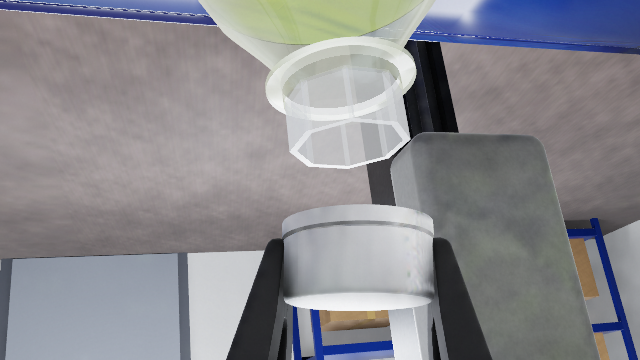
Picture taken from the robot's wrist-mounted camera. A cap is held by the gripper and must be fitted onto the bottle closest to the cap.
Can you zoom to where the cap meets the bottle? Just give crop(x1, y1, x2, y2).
crop(150, 40, 470, 360)
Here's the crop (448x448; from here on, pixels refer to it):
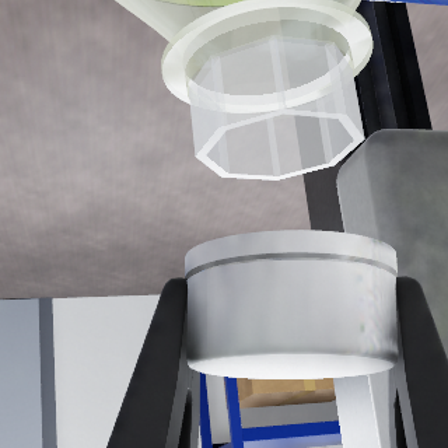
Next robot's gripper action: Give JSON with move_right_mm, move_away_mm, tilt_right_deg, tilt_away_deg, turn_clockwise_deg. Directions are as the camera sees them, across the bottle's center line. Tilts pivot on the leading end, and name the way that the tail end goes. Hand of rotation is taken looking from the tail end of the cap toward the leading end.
{"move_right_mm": 0.7, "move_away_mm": -7.5, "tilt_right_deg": 6, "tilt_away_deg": -2, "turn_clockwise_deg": 0}
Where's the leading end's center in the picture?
(290, 259)
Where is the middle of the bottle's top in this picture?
(279, 147)
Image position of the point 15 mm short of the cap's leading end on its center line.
(292, 361)
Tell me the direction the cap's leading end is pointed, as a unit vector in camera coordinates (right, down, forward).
[0.00, -0.95, 0.31]
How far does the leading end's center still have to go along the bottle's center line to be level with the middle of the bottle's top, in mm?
14.7 mm
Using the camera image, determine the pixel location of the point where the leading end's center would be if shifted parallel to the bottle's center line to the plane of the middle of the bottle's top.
(277, 168)
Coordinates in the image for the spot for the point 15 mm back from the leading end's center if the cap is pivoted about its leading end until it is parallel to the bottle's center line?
(303, 360)
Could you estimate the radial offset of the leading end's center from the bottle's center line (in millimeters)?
7.6 mm
